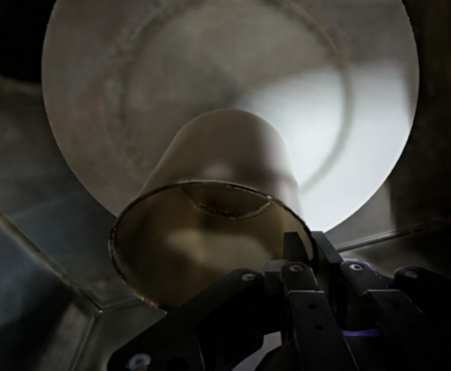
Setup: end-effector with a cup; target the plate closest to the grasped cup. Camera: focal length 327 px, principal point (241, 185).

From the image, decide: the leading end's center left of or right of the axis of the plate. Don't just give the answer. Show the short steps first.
Leading end at (230, 166), plate at (228, 133)
Gap along the axis ≈ 3.5 mm
Pushed straight in, it lands at (230, 163)
Its miss has a component of 3.2 px right
Scale that way ≈ 1.56 px/mm
Offset = 3.2 / 1.56 = 2.1 mm
Final answer: Right
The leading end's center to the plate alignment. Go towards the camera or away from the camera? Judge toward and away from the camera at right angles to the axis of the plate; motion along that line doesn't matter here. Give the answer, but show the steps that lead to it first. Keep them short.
Leading end at (230, 166), plate at (228, 133)
Gap along the axis ≈ 3.5 mm
Pushed straight in, it lands at (230, 163)
Its miss has a component of 29.4 px away from the camera
Scale that way ≈ 1.38 px/mm
Offset = 29.4 / 1.38 = 21.3 mm
Final answer: Towards
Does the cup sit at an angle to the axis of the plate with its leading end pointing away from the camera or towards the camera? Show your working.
Leading end at (230, 166)
50 mm back along its center line: (227, 218)
If it were straight, that would be at (228, 215)
The difference has a component of 2.6 px away from the camera
At about 1.45 px/mm, that's 2.6 / 1.45 = 1.8 mm
Its tail end leans asin(1.8 / 50) = 2° that way, so its leading end points towards the camera
Final answer: Towards
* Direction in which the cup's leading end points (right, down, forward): [0.00, -0.60, 0.80]
